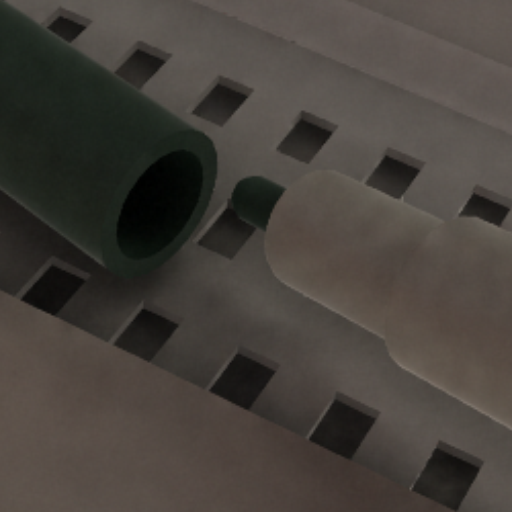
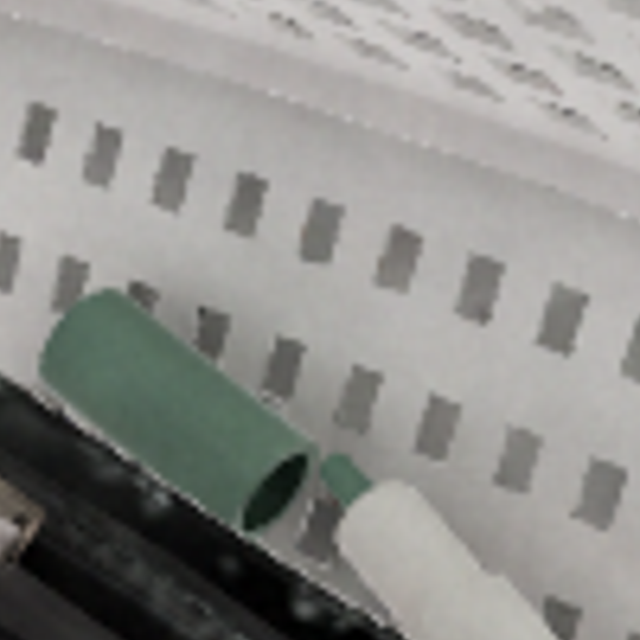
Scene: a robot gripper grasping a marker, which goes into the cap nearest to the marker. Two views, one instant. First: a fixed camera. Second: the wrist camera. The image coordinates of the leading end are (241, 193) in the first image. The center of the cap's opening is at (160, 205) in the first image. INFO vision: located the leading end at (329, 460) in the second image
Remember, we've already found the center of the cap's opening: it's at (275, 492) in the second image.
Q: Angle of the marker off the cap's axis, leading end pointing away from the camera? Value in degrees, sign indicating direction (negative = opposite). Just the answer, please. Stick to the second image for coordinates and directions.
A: 11.0
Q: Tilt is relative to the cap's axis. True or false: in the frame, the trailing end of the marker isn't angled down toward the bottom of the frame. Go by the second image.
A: False
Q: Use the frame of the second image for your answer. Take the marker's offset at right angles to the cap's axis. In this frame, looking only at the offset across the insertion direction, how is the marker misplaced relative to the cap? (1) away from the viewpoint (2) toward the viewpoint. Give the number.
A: 2
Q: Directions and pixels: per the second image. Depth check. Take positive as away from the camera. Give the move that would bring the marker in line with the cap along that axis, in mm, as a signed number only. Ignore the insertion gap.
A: +2.1
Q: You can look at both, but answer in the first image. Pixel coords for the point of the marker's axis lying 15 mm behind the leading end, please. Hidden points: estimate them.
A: (364, 255)
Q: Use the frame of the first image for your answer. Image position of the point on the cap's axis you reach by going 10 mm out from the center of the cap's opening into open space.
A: (247, 266)
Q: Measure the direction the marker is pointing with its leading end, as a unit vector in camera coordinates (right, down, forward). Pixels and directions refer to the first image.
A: [-0.63, -0.48, 0.61]
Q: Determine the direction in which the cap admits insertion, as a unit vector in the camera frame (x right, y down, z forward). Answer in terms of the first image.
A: [-0.72, -0.59, 0.37]
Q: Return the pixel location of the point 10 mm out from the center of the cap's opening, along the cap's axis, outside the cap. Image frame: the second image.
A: (345, 548)
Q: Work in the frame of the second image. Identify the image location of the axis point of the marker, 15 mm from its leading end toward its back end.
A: (411, 559)
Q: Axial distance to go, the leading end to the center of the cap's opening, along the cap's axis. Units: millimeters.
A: 3.2 mm
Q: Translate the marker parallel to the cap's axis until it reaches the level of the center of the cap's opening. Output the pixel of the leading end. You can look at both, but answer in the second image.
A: (306, 442)
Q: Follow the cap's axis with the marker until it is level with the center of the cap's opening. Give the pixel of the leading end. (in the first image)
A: (214, 174)
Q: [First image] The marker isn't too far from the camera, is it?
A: Yes, it is.
